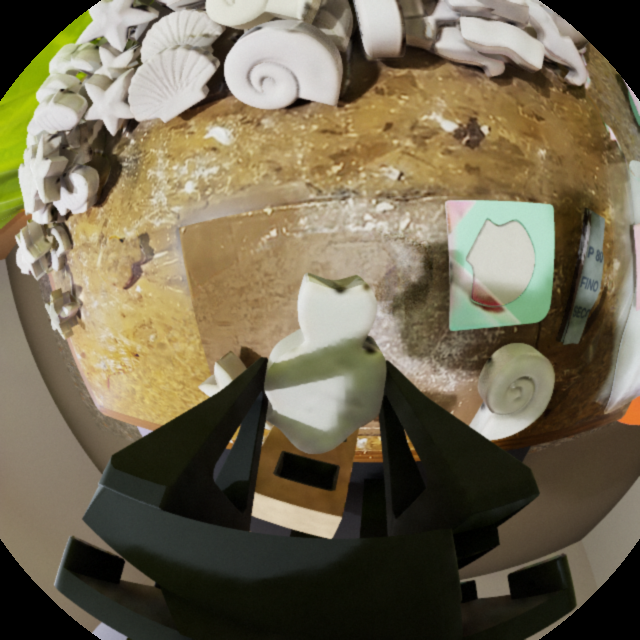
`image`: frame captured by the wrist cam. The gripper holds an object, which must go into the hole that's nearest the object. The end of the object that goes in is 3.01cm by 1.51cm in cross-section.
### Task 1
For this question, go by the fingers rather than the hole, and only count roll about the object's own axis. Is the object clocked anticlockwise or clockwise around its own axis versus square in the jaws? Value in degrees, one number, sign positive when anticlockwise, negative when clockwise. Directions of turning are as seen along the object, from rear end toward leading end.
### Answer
4
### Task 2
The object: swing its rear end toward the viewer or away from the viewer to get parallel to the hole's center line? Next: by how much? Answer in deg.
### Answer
0 degrees
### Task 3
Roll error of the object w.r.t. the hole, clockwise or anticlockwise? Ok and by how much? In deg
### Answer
16 degrees anticlockwise
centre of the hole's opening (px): [306, 470]
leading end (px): [311, 443]
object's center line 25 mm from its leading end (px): [318, 406]
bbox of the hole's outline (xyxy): [273, 451, 338, 490]
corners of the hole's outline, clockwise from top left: [284, 451], [338, 466], [332, 490], [273, 474]
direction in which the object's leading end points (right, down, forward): [-0.14, 0.91, 0.38]
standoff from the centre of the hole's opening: 2.6 cm
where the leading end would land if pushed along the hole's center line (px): [306, 472]
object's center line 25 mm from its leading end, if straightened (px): [317, 406]
